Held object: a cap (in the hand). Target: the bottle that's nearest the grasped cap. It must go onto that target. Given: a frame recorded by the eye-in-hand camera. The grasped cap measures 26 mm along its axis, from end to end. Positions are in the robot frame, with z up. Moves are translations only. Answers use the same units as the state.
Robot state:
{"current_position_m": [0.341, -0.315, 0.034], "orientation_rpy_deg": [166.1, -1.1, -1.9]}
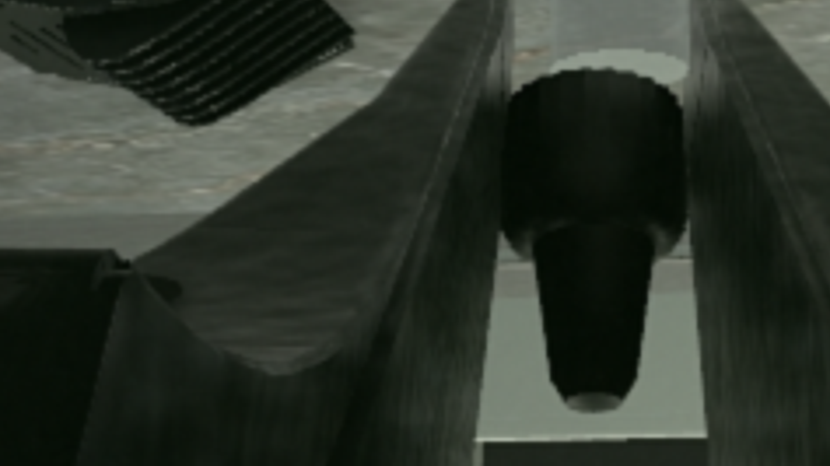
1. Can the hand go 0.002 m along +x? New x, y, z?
[0.343, -0.315, 0.034]
